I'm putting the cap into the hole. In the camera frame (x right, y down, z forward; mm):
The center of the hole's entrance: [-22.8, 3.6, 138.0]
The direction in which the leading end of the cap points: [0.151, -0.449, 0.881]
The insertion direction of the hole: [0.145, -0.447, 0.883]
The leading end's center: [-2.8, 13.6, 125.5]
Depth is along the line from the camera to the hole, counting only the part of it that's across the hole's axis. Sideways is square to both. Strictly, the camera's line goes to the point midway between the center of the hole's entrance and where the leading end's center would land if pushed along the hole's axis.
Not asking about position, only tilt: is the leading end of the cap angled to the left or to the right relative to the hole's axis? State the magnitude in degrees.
0°

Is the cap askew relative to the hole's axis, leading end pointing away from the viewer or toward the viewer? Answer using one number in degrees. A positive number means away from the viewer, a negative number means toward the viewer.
0

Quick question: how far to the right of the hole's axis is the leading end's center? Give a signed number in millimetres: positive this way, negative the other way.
21
